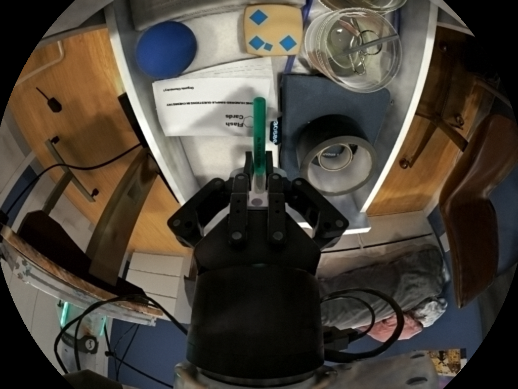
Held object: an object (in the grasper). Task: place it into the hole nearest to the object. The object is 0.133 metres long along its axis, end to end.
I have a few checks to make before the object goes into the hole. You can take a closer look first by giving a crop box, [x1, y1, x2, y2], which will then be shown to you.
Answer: [210, 130, 310, 230]
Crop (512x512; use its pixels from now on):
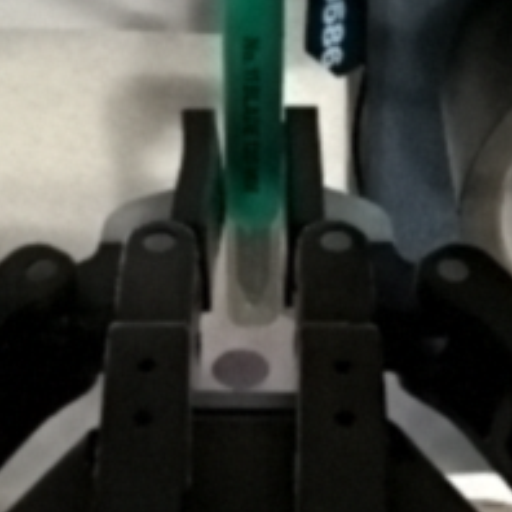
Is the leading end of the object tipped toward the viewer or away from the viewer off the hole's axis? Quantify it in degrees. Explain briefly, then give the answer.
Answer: Leading end at [253, 322]
50 mm back along its center line: [253, 192]
If it were straight, that would be at [252, 170]
The difference has a component of 19.9 px toward the viewer
At about 3.0 px/mm, that's 19.9 / 3.0 = 6.6 mm
Its back end leans asin(6.6 / 50) = 8° that way, so its leading end points away from the viewer
Final answer: 8° away
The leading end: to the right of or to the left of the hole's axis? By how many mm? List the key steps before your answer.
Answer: Leading end at [253, 322], hole at [240, 368]
Gap along the axis ≈ 18.9 mm
Pushed straight in, it lands at [253, 368]
Its miss has a component of 12.7 px to the right
Scale that way ≈ 3.68 px/mm
Offset = 12.7 / 3.68 = 3.5 mm
Final answer: 3.5 mm right
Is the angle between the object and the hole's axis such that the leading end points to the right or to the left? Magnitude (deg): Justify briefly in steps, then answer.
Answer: Leading end at [253, 322]
50 mm back along its center line: [253, 192]
If it were straight, that would be at [252, 170]
The difference has a component of 0.7 px to the right
At about 4.64 px/mm, that's 0.7 / 4.64 = 0.2 mm
Its back end leans asin(0.2 / 50) = 0° that way
Final answer: 0°
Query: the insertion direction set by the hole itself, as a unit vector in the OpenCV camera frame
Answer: [0.00, 0.65, 0.76]
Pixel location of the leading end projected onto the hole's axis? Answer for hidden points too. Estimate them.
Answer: [239, 322]
